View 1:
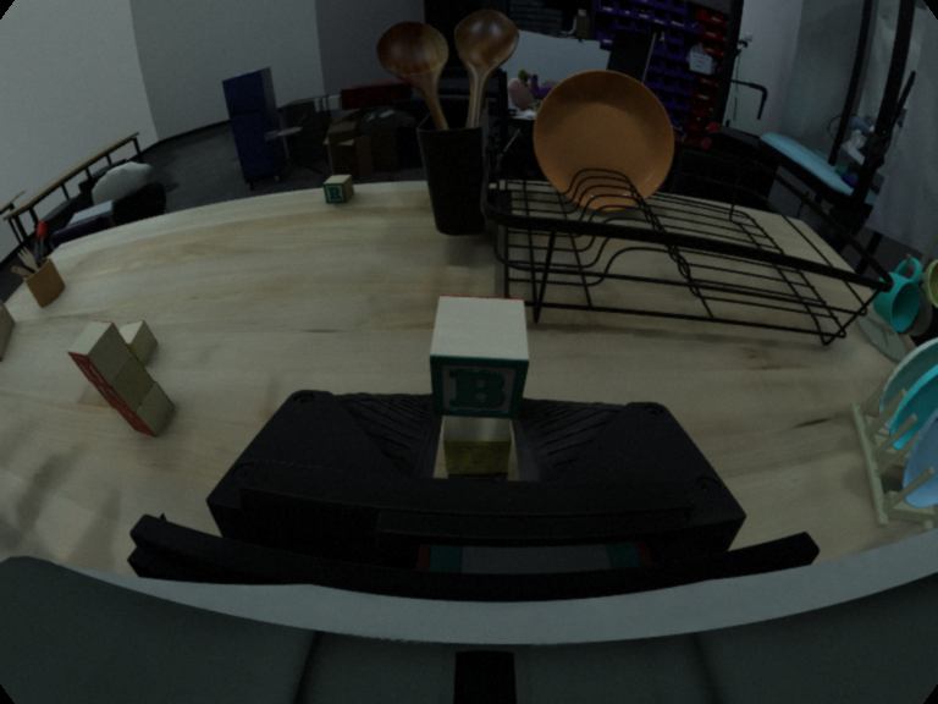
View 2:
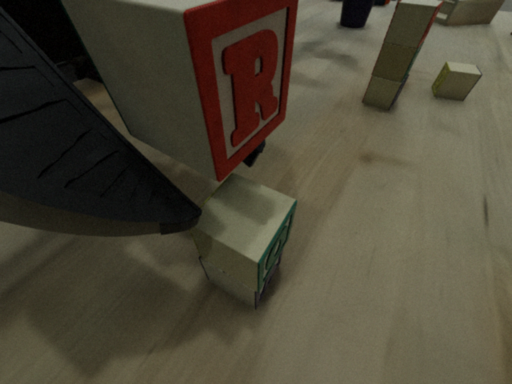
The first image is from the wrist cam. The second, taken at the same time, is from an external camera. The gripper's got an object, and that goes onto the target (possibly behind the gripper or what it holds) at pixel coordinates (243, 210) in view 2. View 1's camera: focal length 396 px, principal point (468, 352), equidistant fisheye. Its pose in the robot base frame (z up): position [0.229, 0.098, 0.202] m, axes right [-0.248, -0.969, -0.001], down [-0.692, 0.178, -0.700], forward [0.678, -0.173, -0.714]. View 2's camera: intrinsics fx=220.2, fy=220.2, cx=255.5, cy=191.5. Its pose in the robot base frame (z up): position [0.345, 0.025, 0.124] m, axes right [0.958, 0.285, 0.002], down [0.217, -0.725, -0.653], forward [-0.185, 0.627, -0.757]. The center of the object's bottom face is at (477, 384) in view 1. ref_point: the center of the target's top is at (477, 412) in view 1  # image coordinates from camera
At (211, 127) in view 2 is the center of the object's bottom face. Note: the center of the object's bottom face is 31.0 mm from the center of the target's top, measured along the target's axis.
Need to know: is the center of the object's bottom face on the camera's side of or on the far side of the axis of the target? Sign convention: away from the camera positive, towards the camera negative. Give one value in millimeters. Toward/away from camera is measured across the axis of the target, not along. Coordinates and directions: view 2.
+6.5
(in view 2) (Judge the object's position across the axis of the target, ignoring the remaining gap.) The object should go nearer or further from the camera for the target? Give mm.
Nearer, 6.5 mm.
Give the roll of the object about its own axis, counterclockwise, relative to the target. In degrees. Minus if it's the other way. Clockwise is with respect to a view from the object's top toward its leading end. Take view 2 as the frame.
-3
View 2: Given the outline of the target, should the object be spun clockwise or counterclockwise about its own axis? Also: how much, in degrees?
Counterclockwise, 3°
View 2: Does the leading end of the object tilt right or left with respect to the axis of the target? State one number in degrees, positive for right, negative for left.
+1
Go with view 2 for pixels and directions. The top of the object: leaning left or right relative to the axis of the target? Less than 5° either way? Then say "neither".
neither
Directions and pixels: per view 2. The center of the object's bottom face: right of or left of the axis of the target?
Left
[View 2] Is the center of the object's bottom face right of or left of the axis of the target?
Left
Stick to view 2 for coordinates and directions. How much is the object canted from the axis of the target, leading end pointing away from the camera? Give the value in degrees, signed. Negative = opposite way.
+2
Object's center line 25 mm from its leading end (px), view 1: (480, 334)
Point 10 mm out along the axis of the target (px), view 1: (477, 398)
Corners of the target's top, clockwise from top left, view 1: (444, 386), (507, 386), (512, 441), (442, 441)
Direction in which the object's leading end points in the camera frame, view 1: [-0.02, 0.71, 0.71]
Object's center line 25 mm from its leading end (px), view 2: (189, 11)
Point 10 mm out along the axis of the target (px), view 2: (242, 192)
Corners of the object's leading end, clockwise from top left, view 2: (130, 136), (205, 91), (285, 119), (219, 183)
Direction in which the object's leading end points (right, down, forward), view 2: [0.00, 0.63, 0.77]
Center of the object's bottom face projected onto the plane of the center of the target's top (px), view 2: (223, 199)
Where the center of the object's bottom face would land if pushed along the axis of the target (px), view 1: (476, 430)
